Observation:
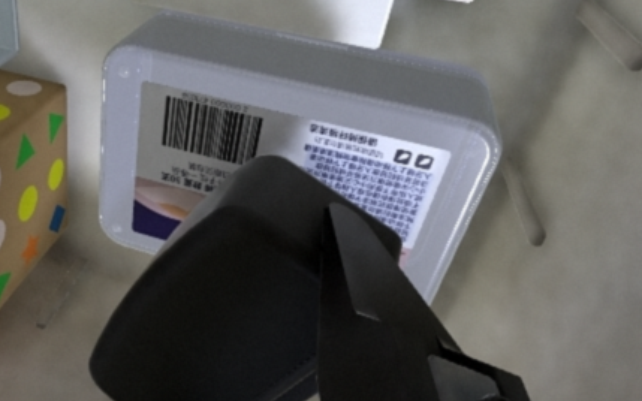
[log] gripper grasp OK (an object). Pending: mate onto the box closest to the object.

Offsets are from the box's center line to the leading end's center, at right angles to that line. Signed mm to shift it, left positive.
0.6 mm

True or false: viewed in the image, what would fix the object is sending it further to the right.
False

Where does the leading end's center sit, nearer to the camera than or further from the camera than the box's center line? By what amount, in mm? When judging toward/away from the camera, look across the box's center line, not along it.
nearer, 0.3 mm

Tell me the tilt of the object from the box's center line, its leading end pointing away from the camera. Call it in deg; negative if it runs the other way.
+1

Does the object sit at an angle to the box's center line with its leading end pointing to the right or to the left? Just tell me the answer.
right

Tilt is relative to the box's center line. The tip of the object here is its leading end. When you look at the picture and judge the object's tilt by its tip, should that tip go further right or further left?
The tip should go further left.

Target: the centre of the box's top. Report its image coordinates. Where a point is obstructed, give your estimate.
(267,195)

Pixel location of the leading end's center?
(239,274)

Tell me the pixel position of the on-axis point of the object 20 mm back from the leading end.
(205,338)

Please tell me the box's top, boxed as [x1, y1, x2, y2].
[96, 39, 515, 335]

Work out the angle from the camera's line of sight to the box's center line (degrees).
33°

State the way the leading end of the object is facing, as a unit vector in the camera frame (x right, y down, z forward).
[0.39, -0.50, 0.77]

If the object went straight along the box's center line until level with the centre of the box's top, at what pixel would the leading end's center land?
(270,195)

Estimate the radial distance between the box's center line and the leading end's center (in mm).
0.7 mm

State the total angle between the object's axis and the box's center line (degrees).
5°
